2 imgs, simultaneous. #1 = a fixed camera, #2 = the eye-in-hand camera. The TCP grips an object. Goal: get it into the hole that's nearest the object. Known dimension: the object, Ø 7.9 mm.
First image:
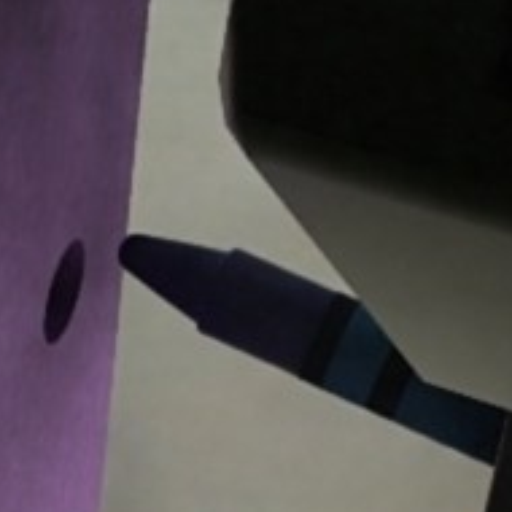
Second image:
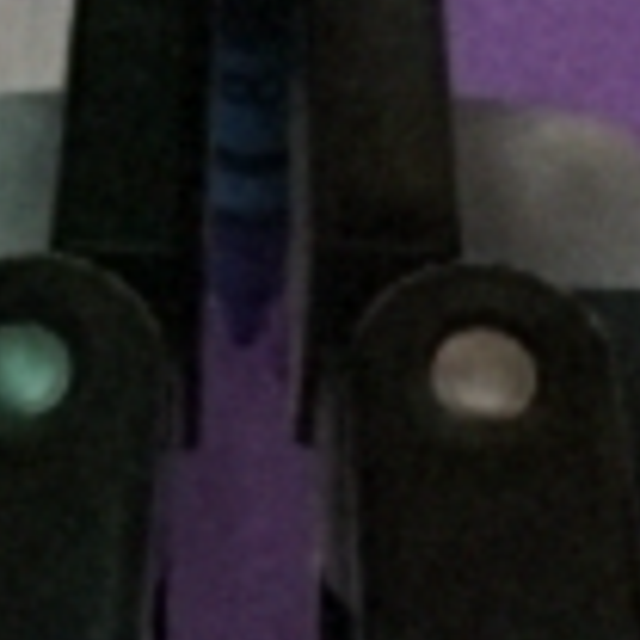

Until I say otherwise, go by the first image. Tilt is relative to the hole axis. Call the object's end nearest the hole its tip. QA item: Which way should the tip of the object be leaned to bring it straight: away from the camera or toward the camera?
The tip should be leaned 3° away from the camera.
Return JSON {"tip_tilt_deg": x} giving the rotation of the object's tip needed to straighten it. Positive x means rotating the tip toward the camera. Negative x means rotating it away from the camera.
{"tip_tilt_deg": -3}
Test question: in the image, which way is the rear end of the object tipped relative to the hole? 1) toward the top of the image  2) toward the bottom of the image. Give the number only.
2
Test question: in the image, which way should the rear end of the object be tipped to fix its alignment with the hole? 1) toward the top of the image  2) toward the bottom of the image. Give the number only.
1
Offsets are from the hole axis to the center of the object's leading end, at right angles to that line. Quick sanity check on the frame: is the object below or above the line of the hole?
Above
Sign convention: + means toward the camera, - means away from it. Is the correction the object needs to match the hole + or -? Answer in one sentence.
The correction is +.
